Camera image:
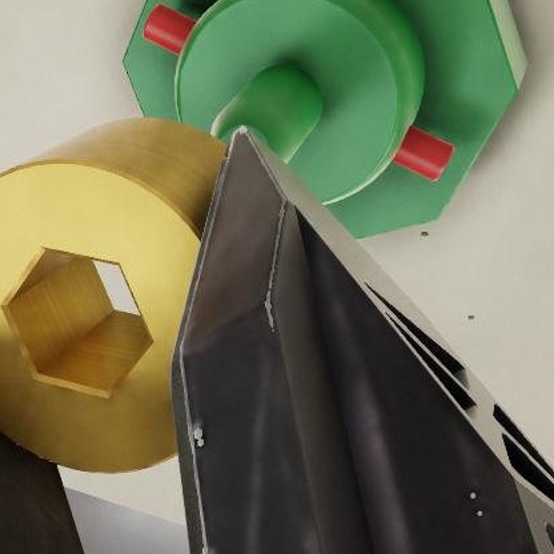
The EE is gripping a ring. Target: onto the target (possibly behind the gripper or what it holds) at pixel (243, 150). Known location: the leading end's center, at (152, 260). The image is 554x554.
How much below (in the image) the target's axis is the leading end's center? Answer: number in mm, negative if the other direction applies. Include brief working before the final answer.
Leading end at (152, 260), target at (243, 150)
Gap along the axis ≈ 26.0 mm
Pushed straight on, it lands at (234, 162)
Its miss has a component of 13.6 px toward the bottom of the picture
Scale that way ≈ 8.86 px/mm
Offset = 13.6 / 8.86 = 1.5 mm
So: +1.5
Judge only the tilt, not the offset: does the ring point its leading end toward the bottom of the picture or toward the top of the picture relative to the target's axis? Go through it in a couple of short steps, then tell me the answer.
Leading end at (152, 260)
10 mm back along its center line: (109, 295)
If it were straight, that would be at (111, 308)
The difference has a component of 12.4 px toward the top of the picture
At about 10.62 px/mm, that's 12.4 / 10.62 = 1.2 mm
Its rear end leans asin(1.2 / 10) = 7° that way, so its leading end points toward the bottom of the picture
So: Down
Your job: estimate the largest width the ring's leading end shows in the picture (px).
291 px
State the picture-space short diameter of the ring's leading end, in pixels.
260 px
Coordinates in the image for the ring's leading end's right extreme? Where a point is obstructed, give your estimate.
(295, 291)
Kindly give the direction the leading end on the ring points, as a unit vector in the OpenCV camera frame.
[0.46, -0.30, 0.83]
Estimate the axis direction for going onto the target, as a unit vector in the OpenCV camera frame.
[0.44, -0.42, 0.80]
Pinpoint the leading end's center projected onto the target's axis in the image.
(161, 246)
